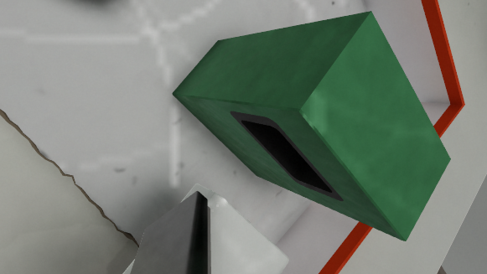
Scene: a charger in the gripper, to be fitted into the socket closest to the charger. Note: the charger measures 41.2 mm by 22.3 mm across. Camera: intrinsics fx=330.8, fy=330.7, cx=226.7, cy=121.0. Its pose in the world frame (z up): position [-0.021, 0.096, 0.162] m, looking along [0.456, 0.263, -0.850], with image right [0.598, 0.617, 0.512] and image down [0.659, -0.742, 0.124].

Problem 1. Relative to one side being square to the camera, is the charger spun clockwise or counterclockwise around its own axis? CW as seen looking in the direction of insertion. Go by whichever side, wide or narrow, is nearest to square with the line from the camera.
Clockwise

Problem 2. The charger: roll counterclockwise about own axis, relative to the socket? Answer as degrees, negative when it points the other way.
6

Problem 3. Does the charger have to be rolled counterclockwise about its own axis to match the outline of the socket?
No

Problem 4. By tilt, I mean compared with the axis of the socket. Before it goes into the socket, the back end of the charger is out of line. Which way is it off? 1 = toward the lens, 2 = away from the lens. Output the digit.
1

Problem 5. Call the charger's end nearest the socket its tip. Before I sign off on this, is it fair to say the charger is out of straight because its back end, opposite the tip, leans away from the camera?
No

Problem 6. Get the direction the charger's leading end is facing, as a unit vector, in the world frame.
[0.01, 1.00, -0.02]

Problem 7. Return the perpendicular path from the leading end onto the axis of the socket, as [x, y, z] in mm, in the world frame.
[-1.3, 0.0, 1.0]

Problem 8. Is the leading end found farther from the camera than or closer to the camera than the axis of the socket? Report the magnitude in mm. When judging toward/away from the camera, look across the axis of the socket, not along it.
1.6 mm farther

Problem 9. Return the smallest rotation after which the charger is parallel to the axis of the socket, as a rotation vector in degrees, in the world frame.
[1, 0, 3]
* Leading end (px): (243, 220)
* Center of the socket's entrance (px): (286, 156)
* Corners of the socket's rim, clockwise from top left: (238, 119), (275, 127), (334, 194), (294, 178)
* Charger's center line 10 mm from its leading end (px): (226, 242)
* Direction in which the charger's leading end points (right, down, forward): [0.61, -0.74, 0.29]
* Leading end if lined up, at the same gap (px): (242, 219)
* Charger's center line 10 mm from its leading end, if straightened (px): (227, 242)
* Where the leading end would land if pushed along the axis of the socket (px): (286, 158)
